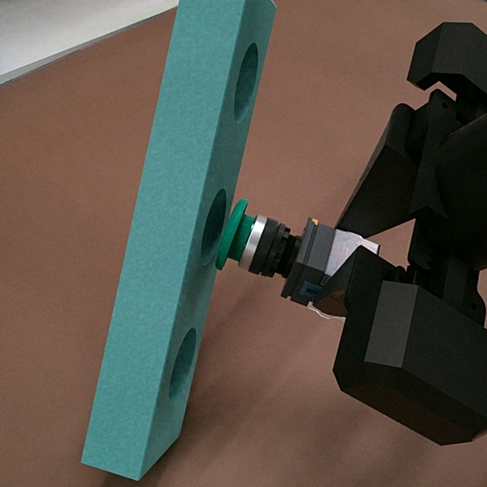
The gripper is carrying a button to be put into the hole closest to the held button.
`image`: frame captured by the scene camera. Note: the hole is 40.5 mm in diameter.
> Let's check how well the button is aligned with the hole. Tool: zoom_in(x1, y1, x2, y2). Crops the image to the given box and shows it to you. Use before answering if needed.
zoom_in(170, 130, 380, 340)
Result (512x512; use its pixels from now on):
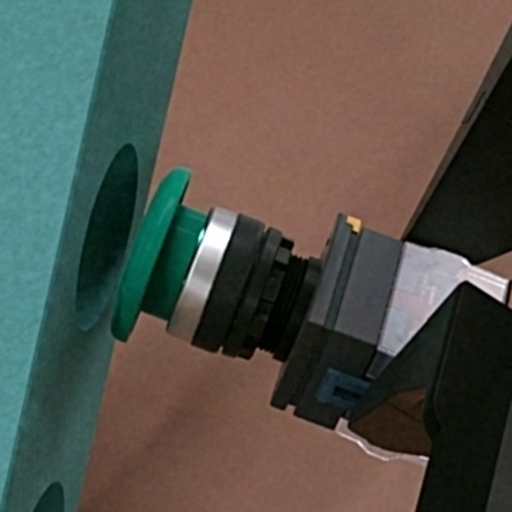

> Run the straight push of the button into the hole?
Not yet. Tilt the button's rear end 7 degrees toward the top of the picture and 10 degrees to the near side, pivoting on its leading end. Move the button 0.09 cm toward the top of the picture and 0.14 cm to the near side. Then push it straight in.

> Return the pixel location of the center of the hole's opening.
[107, 237]

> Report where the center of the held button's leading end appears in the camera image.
[131, 247]

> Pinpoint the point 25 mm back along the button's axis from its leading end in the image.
[242, 289]

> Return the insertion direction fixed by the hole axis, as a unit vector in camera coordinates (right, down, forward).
[-0.95, -0.24, 0.18]

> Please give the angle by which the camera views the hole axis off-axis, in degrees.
77 degrees

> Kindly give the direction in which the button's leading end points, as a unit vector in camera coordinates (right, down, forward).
[-0.94, -0.35, 0.01]

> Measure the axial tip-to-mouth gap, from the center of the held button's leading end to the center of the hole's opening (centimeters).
0.52 cm

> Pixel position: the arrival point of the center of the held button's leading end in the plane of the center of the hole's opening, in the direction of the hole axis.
[108, 242]

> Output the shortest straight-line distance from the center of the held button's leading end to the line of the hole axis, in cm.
0.17 cm
